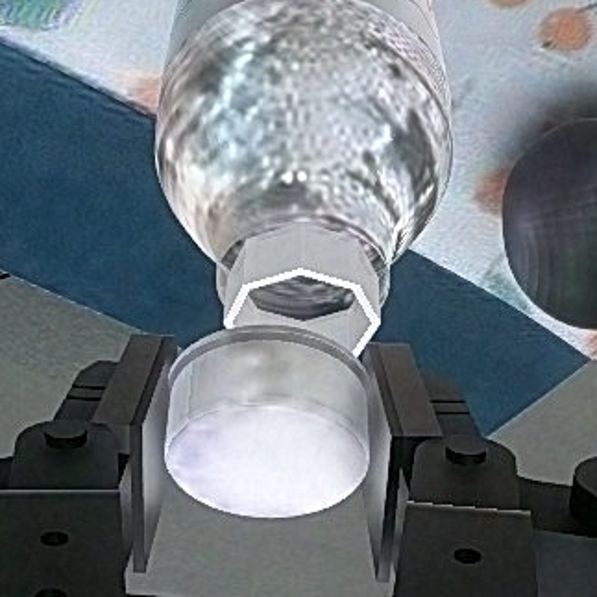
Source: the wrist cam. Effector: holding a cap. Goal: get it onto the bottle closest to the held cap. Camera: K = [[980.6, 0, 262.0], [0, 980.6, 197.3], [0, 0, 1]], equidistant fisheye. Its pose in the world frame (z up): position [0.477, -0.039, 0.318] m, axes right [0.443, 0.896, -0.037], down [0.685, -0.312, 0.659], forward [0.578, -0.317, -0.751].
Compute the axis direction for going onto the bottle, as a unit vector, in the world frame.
[0.00, 0.00, -1.00]
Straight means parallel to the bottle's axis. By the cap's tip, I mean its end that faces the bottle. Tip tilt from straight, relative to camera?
2° away from the camera.
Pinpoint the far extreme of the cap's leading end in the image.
[268, 452]
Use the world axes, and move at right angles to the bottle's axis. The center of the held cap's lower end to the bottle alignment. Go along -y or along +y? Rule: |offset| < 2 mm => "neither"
+y
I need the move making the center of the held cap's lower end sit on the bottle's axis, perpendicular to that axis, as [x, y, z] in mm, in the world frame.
[3.0, 4.0, 0.0]
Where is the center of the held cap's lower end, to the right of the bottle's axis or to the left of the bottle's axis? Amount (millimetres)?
Left, 4.9 mm
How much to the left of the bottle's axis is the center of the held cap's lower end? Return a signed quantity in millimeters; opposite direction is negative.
4.9
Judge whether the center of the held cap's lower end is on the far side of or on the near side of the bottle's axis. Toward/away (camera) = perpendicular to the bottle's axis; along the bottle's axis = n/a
Near side
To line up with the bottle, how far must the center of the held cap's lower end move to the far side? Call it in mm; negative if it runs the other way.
0.9
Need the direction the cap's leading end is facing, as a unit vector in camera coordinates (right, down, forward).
[0.03, -0.64, 0.77]
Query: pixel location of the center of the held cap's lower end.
[268, 392]
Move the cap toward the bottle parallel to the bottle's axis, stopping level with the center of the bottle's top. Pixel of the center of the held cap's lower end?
[271, 319]
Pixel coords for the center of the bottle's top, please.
[301, 323]
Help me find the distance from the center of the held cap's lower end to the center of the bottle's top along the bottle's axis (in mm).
15.2 mm
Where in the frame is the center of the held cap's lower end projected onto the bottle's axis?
[300, 397]
